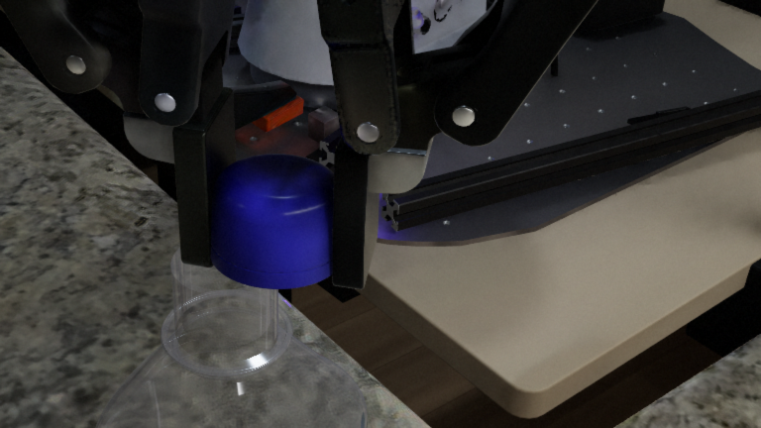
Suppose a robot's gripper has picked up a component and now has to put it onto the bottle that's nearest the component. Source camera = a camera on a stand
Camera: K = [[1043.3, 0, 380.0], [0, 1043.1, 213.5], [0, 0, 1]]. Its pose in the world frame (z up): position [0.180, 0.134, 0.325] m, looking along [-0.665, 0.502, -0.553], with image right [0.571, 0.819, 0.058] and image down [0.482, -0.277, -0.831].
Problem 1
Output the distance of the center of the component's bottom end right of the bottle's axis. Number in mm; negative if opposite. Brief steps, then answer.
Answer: Bottom at (276, 254), bottle at (224, 262)
Gap along the axis ≈ 4.9 mm
Pushed straight on, it lands at (276, 271)
Its miss has a component of 51.7 px right
Scale that way ≈ 4.28 px/mm
Offset = 51.7 / 4.28 = 12.1 mm
So: 12.1
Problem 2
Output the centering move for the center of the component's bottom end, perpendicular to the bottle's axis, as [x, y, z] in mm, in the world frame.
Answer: [-9.3, -8.7, 0.0]
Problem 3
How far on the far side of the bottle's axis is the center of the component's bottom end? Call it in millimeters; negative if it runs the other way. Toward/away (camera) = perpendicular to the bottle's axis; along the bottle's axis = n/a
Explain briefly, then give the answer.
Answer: Bottom at (276, 254), bottle at (224, 262)
Gap along the axis ≈ 4.9 mm
Pushed straight on, it lands at (276, 271)
Its miss has a component of 10.2 px towards the camera
Scale that way ≈ 2.54 px/mm
Offset = 10.2 / 2.54 = 4.0 mm
So: -4.0
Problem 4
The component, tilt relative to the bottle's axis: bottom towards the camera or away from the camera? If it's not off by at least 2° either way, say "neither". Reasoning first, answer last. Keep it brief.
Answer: Bottom at (276, 254)
20 mm back along its center line: (278, 177)
If it were straight, that would be at (277, 181)
The difference has a component of 4.2 px away from the camera
At about 2.38 px/mm, that's 4.2 / 2.38 = 1.8 mm
Its top leans asin(1.8 / 20) = 5° that way, so its bottom points towards the camera
So: Towards
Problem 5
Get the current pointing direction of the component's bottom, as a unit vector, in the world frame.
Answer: [0.07, -0.06, -1.00]
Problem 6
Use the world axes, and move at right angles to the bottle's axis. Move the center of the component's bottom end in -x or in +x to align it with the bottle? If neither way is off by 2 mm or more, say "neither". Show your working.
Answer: Move right ≈ -12.1 mm, along [0.48, 0.88, 0.00]
Move away from the camera ≈ 4.0 mm, along [-0.88, 0.48, 0.00]
x: -12.1 × 0.48 + 4.0 × -0.88 = -9.3 mm
So: -x
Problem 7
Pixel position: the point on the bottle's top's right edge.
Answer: (278, 261)
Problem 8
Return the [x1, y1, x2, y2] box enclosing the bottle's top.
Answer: [170, 231, 278, 295]
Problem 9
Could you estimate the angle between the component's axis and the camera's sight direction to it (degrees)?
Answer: 59°
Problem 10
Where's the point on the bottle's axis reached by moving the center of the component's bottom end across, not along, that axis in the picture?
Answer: (224, 245)
